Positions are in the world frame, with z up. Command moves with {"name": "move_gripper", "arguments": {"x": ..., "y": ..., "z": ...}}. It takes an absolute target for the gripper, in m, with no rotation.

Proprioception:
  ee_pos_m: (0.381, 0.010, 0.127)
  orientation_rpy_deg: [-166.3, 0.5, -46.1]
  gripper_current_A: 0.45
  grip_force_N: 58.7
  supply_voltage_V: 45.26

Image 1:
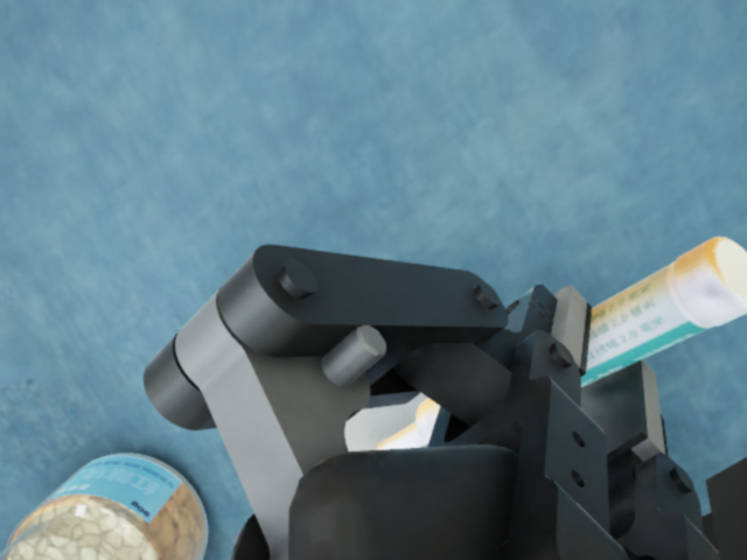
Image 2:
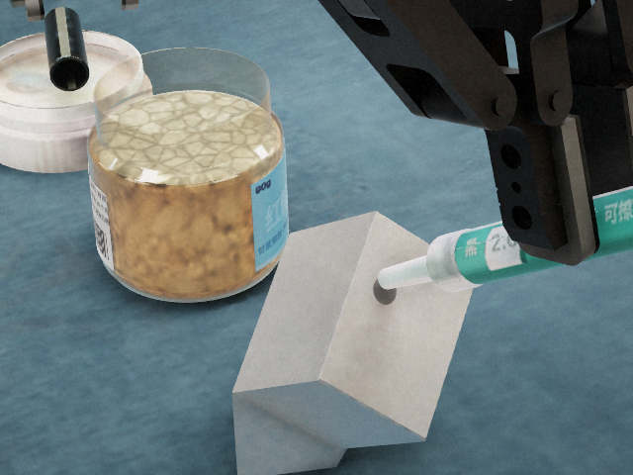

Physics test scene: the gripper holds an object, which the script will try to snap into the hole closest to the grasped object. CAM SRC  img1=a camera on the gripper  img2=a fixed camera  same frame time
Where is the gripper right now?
(0.381, 0.010, 0.127)
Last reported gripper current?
0.45 A
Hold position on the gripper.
{"name": "move_gripper", "arguments": {"x": 0.381, "y": 0.010, "z": 0.127}}
